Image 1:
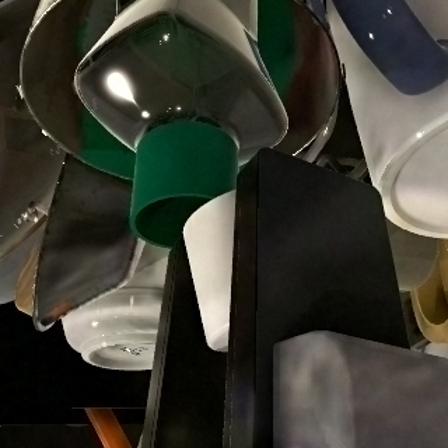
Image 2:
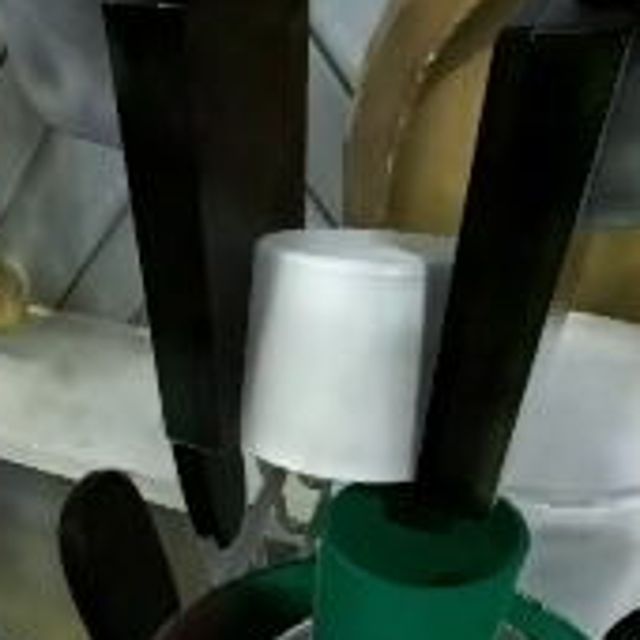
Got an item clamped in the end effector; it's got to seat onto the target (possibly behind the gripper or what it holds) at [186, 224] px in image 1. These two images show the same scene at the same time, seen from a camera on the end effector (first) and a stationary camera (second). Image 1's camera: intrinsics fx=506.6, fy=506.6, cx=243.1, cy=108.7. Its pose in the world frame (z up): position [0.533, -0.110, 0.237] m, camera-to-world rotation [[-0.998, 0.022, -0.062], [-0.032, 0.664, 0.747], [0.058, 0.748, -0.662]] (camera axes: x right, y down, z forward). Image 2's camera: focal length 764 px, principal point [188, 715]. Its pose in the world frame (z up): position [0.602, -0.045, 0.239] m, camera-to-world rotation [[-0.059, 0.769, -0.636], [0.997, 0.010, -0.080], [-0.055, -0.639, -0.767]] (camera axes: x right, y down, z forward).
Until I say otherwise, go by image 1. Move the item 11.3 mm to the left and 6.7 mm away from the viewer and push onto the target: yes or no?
No. Tilt the item's back end 12° to the left and 5° toward the viewer, pivoting on its leading end. Then make that move, and guide it straight on.
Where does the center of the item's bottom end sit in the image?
[251, 216]
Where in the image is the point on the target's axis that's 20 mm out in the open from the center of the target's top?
[184, 340]
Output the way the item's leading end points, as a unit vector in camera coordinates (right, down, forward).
[-0.26, -0.78, 0.57]
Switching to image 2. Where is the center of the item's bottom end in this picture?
[348, 441]
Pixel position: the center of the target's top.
[422, 526]
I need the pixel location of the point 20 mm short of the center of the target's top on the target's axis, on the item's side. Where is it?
[468, 317]
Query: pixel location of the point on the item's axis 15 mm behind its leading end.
[374, 282]
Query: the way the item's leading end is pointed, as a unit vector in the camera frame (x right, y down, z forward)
[-0.04, 0.78, 0.62]
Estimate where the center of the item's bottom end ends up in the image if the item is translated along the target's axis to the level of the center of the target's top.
[345, 464]
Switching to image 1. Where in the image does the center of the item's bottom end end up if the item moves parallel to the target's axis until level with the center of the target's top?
[250, 202]
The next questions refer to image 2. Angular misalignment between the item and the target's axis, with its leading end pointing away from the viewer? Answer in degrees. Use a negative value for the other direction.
-13
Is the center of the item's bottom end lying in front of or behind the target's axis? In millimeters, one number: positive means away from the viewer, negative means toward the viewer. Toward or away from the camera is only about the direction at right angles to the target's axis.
9.8
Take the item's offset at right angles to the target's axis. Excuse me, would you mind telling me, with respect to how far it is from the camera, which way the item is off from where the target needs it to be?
Too far from the camera
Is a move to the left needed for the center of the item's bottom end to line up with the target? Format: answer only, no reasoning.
No
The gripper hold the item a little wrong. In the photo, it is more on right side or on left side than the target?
Left side
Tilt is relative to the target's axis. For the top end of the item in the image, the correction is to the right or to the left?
left
